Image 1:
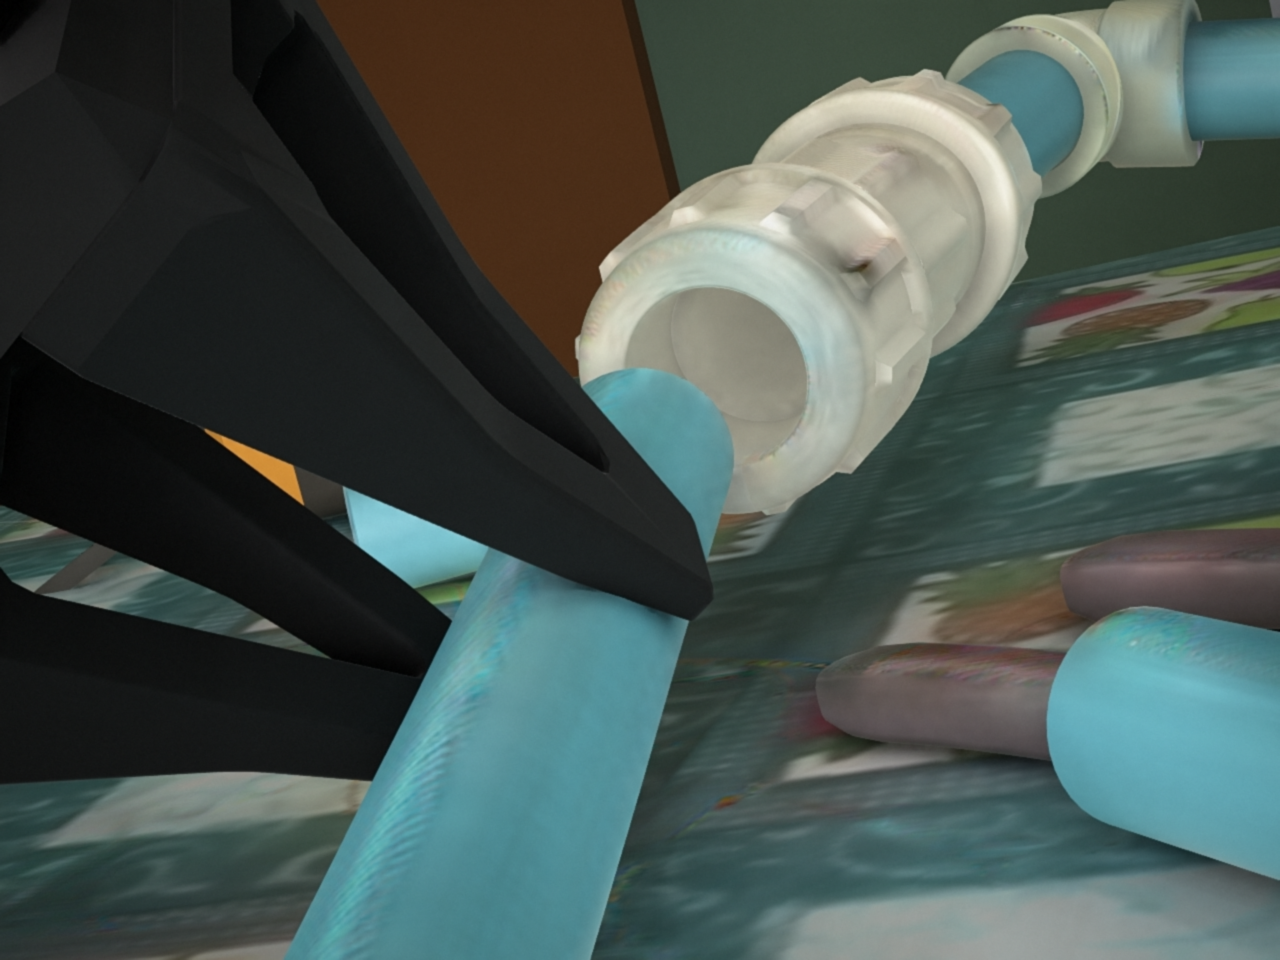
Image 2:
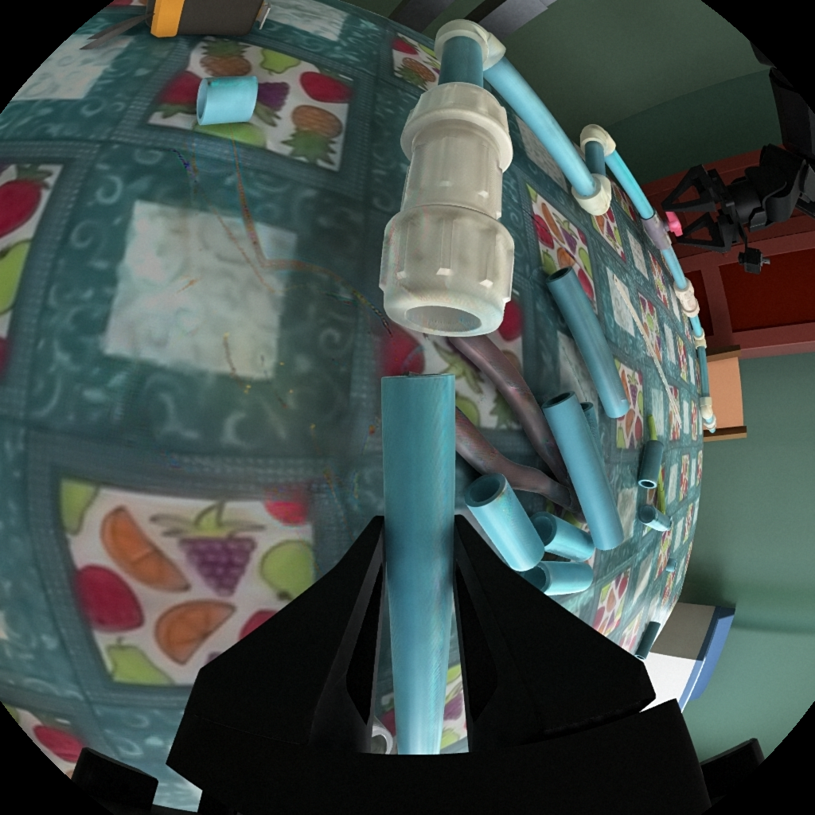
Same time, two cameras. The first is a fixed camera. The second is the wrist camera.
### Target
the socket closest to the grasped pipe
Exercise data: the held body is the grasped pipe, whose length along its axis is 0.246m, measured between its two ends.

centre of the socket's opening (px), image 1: (714, 378)
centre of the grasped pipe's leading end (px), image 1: (641, 454)
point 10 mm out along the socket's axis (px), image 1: (687, 403)
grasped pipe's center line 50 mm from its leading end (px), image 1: (574, 625)
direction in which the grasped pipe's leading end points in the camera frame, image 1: [0.13, -0.34, 0.93]
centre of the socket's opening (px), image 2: (442, 320)
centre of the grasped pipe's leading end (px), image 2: (417, 373)
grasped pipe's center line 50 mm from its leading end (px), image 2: (419, 537)
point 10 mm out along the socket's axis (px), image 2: (439, 353)
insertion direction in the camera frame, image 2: [0.12, -0.99, 0.08]
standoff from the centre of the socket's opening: 16.5 mm
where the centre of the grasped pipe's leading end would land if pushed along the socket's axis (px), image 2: (424, 318)
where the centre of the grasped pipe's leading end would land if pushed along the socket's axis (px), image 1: (688, 410)

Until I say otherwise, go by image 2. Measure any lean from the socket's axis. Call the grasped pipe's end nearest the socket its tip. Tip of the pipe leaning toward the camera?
Yes

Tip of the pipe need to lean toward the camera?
No

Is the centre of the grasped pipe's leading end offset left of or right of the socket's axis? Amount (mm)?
left, 5.4 mm

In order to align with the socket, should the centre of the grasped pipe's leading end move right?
yes

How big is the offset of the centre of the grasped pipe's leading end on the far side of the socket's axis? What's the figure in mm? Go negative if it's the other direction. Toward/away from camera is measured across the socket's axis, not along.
0.2

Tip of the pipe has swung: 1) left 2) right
1

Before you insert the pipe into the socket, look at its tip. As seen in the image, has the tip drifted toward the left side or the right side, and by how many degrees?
The left side, 7 degrees

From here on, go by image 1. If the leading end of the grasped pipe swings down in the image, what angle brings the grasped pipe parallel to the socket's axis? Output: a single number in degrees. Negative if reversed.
0

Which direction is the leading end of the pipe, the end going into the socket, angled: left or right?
left
